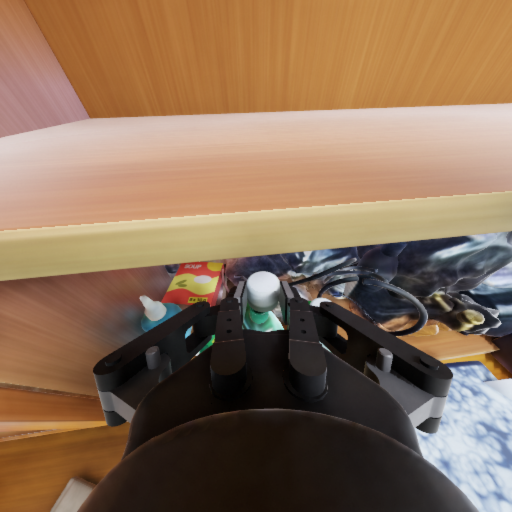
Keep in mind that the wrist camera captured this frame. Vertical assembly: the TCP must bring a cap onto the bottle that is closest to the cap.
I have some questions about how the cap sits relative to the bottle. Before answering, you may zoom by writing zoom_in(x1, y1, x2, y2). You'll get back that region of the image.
zoom_in(200, 260, 300, 360)
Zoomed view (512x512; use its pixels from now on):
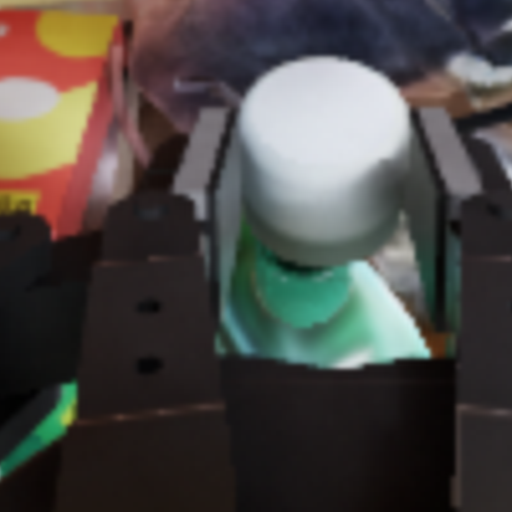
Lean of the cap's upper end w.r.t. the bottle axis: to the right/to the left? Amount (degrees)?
0°
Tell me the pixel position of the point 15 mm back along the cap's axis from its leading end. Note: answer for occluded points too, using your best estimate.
(323, 144)
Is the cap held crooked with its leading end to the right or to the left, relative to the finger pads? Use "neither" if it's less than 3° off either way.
neither
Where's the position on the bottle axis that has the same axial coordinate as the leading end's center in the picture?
(302, 164)
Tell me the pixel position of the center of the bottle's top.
(302, 236)
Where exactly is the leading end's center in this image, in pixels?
(322, 197)
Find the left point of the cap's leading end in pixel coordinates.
(242, 196)
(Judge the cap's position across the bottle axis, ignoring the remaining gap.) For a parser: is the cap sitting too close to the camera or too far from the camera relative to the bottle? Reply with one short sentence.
It is too close to the camera.
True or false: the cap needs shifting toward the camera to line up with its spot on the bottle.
False
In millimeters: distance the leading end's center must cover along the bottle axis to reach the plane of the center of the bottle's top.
29 mm
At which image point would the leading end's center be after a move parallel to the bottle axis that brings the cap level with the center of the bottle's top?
(321, 267)
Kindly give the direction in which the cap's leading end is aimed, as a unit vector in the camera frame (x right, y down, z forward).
[0.02, 0.79, 0.61]
